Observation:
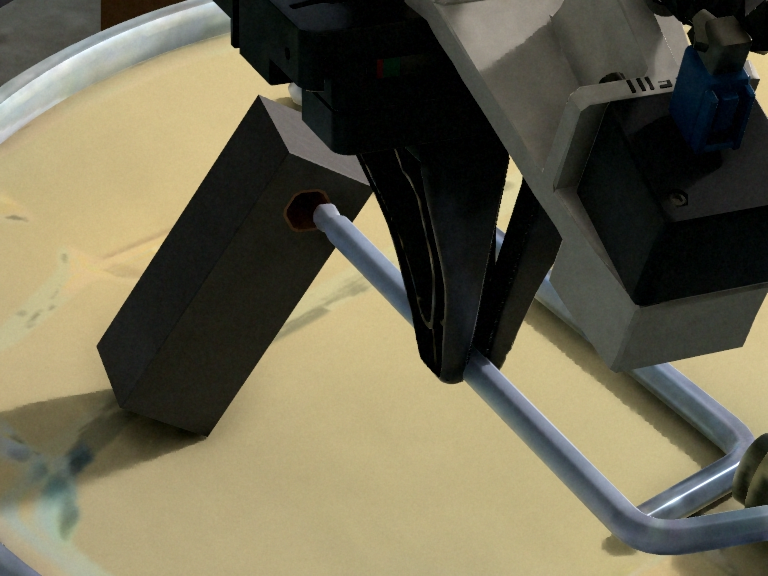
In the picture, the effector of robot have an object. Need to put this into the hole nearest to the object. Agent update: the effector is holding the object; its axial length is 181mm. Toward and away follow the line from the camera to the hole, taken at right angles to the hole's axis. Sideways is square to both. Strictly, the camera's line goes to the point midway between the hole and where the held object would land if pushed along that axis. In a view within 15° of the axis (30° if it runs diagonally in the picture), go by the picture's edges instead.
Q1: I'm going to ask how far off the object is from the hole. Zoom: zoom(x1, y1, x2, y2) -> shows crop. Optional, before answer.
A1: zoom(260, 110, 420, 270)
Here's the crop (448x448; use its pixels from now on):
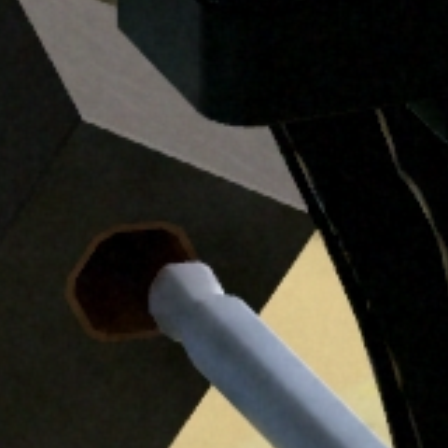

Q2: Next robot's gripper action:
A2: Tilt the object's back end 9° to the left and 6° further from the camera, pivoting on its leading end. Shift the object 2.9 mm to the left and 2.4 mm further from the camera. Then slide it straight in.
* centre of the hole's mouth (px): [134, 281]
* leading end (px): [174, 288]
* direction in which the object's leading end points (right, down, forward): [-0.39, -0.40, 0.83]
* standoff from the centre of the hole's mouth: 6.8 mm
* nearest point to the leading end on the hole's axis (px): [155, 321]
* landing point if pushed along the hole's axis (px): [153, 248]
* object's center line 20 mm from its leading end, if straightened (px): [238, 408]
